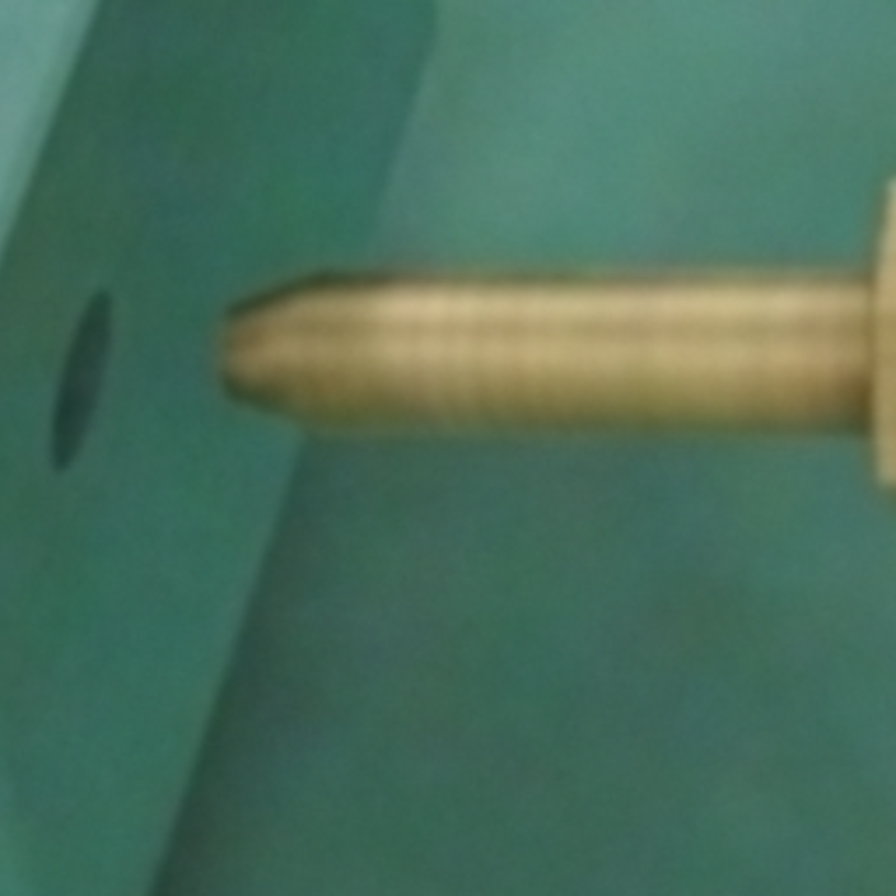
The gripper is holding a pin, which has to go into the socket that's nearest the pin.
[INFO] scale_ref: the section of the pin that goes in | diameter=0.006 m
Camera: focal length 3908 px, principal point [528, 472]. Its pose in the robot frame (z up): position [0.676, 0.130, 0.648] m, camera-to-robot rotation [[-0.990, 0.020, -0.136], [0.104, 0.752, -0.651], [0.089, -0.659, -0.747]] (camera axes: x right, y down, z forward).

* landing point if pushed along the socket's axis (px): [106, 321]
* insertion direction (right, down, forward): [-0.97, -0.24, 0.10]
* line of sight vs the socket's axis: 78°
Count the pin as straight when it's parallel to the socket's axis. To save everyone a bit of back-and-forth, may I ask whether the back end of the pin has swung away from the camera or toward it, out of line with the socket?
Toward
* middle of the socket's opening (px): [82, 380]
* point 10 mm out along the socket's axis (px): [345, 446]
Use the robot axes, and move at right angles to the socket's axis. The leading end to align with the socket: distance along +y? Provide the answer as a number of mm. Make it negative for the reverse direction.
2.7
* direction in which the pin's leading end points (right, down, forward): [-0.97, -0.01, 0.24]
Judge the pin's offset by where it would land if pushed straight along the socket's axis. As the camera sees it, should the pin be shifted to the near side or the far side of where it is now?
the near side
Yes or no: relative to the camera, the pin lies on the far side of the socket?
Yes
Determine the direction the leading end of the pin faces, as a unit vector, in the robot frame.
[0.93, -0.27, -0.26]
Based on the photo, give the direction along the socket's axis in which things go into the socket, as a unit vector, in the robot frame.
[0.94, -0.35, 0.00]
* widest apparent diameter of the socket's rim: 191 px
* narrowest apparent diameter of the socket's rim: 41 px
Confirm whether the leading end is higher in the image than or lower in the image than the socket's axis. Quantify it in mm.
2.3 mm higher
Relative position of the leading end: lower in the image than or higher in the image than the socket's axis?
higher
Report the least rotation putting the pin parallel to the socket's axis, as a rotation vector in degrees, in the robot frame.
[-5, -14, -4]
